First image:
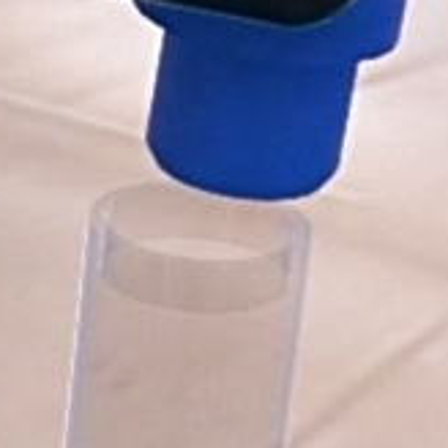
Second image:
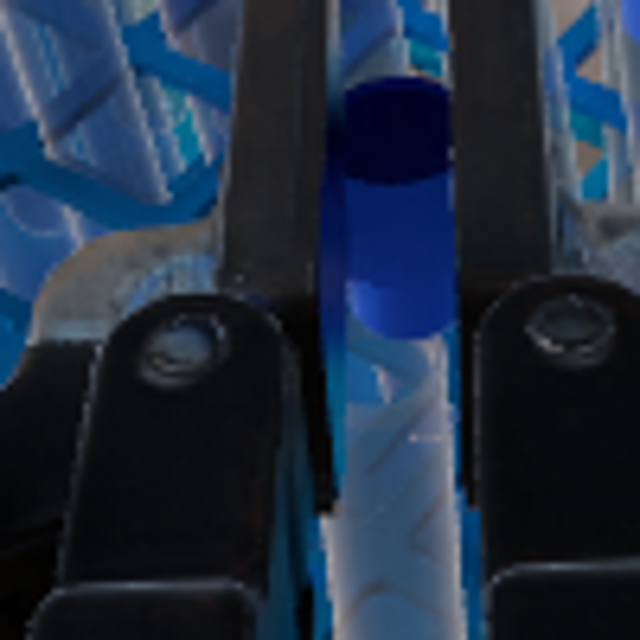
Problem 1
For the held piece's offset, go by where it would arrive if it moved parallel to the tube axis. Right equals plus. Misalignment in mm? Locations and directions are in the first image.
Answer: 1.6 mm
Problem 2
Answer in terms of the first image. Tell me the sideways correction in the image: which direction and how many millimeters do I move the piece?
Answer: Left, 1.6 mm
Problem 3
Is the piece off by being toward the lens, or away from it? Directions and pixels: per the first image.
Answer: Toward the lens, 3.4 mm.
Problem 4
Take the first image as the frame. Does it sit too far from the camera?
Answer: No.
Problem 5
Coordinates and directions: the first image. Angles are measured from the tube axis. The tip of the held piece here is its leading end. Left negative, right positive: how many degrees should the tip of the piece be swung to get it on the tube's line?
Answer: 4°
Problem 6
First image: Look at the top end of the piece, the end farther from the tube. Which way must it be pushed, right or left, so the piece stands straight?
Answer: Left
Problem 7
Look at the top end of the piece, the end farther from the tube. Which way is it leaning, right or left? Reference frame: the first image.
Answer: Right
